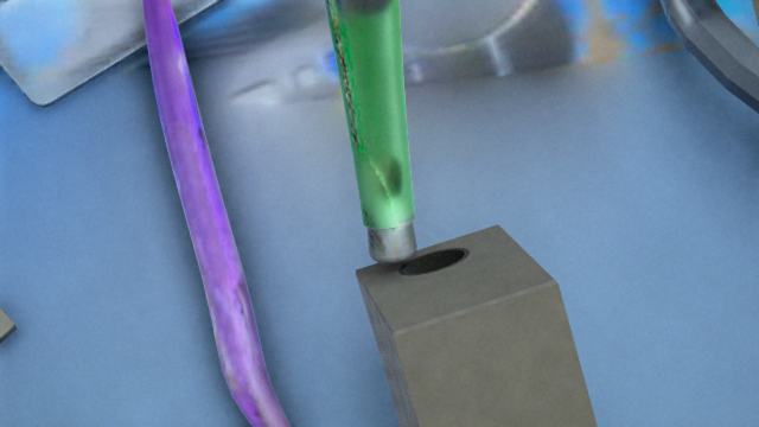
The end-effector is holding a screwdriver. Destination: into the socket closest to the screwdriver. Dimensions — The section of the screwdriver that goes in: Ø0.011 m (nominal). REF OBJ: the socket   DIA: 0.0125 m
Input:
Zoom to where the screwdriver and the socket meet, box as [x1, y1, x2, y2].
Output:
[290, 50, 560, 320]
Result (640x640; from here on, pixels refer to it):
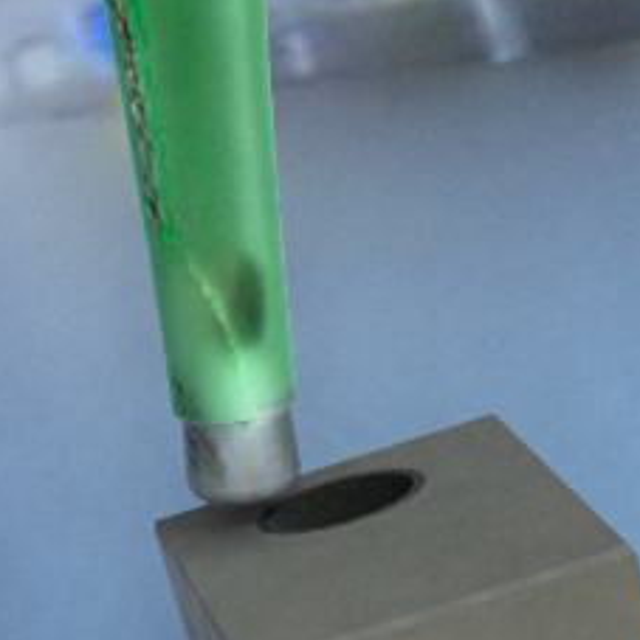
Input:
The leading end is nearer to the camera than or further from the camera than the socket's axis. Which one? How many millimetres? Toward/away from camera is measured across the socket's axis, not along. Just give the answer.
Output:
1.6 mm further
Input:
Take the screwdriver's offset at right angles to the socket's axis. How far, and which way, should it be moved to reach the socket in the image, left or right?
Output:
7.5 mm right
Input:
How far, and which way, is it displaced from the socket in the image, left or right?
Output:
7.5 mm left
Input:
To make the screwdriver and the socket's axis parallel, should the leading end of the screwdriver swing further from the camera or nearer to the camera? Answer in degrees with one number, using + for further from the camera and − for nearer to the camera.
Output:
-4
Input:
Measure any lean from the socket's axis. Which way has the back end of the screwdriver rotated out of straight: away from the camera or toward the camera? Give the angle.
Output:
Toward the camera, 4°
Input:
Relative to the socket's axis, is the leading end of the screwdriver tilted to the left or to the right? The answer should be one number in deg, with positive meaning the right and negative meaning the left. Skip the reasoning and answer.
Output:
-9
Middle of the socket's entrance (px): [341, 501]
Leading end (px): [245, 493]
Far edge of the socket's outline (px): [335, 482]
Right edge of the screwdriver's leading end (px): [302, 485]
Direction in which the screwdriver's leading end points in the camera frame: [0.12, 0.95, 0.30]
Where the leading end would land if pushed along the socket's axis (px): [253, 521]
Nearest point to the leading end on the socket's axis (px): [333, 473]
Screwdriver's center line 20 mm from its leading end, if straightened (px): [179, 270]
